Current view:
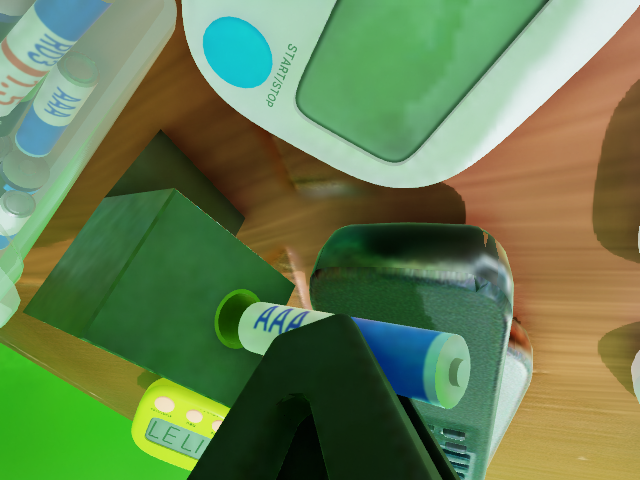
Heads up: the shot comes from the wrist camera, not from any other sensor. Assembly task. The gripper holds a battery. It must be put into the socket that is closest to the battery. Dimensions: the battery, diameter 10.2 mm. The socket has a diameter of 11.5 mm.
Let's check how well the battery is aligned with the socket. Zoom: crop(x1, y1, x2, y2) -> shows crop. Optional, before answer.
crop(160, 180, 430, 450)
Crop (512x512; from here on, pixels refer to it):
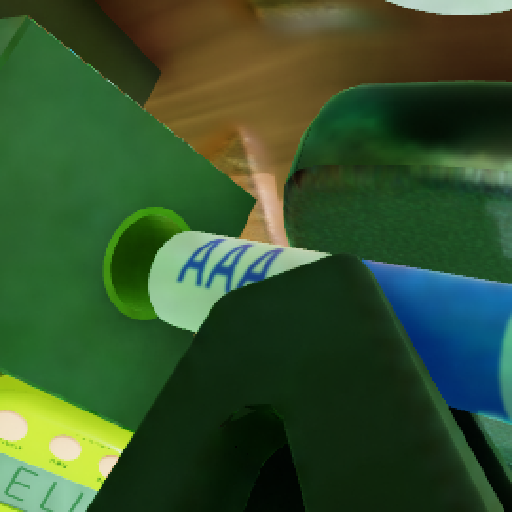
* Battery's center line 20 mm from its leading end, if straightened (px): [317, 308]
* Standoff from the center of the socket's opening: 1.0 cm
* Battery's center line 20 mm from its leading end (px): [318, 308]
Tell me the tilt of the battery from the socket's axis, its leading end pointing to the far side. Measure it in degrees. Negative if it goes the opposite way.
0
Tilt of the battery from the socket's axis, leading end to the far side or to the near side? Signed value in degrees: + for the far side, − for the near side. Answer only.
0
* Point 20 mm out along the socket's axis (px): [267, 288]
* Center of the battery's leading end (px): [184, 277]
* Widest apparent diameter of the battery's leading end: 96 px
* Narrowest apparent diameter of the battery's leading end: 72 px
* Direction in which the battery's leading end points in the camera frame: [-0.73, -0.01, 0.69]
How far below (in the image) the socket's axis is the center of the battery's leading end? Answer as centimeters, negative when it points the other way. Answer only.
0.1
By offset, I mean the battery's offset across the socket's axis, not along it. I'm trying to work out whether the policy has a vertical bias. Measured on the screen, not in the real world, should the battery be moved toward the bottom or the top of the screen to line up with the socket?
Top
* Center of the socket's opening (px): [151, 263]
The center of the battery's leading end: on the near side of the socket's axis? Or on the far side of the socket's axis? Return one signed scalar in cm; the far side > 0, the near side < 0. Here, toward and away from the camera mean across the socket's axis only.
-0.3
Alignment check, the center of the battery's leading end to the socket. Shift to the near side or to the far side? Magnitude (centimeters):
Far side, 0.3 cm
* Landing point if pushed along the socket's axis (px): [132, 265]
